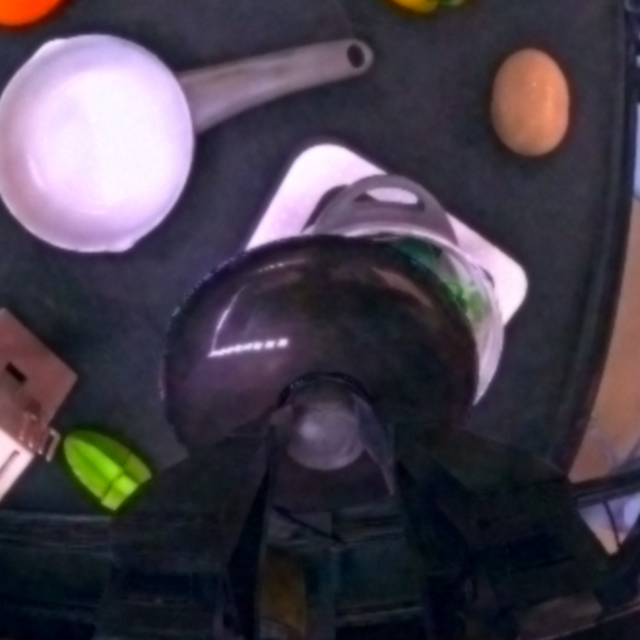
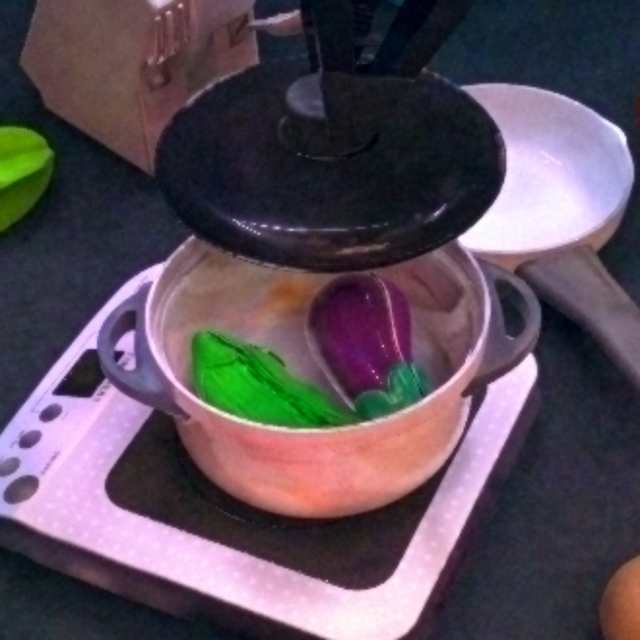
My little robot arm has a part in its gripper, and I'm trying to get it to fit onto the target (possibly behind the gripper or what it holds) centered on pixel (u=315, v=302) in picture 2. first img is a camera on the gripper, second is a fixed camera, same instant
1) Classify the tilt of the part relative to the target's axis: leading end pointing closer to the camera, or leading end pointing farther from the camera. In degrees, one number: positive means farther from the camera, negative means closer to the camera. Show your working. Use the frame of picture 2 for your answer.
If it were straight, the part would be seen about 53° from end-on
It's seen about 54° from end-on
Its back end leans 54 - 53 = 1° farther from the camera, so its leading end points closer to the camera
=> -1
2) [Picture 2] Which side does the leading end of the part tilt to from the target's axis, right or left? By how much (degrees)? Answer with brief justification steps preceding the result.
Leading end at (328, 161)
10 mm back along its center line: (328, 135)
If it were straight, that would be at (327, 136)
The difference has a component of 0.9 px right
At about 3.1 px/mm, that's 0.9 / 3.1 = 0.3 mm
Its back end leans asin(0.3 / 10) = 2° that way, so its leading end points left
=> 2° left
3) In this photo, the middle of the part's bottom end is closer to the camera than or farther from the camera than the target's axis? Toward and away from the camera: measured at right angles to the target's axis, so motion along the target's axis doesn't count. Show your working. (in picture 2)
Picture 2: leading end at (328, 161), target at (315, 302)
Picture 1: leading end at (320, 392), target at (380, 357)
Let g be the gap along the axis, d the offset away from picture 2's camera, and s the offset to the right in picture 2
s ≈ 6.4 mm
In picture 2 it looks 45.9 mm out along the axis: 0.73 g + 0.68 d - 0.01 s = 45.9
In picture 1 it looks -24.0 mm across the axis (right is positive): -0.91 d + 0.41 s = -24.0
Solving: g = 35.7 mm, d = 29.3 mm
=> Farther
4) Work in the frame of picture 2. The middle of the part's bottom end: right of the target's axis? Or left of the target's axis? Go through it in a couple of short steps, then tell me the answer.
Leading end at (328, 161), target at (315, 302)
Gap along the axis ≈ 35.7 mm
Pushed straight on, it lands at (331, 245)
Its miss has a component of 18.7 px right
Scale that way ≈ 2.92 px/mm
Offset = 18.7 / 2.92 = 6.4 mm
=> Right
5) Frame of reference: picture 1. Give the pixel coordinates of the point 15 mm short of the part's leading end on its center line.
(322, 418)
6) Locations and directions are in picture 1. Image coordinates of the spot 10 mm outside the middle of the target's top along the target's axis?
(384, 370)
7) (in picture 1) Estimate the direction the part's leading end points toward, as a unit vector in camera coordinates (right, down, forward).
[0.01, -0.48, 0.88]
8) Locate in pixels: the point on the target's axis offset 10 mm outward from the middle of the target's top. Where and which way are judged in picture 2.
(314, 280)
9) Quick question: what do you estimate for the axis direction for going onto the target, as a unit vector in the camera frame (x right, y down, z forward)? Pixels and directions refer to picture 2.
[0.08, 0.64, 0.76]
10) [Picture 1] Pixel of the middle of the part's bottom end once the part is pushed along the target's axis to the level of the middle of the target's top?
(314, 342)
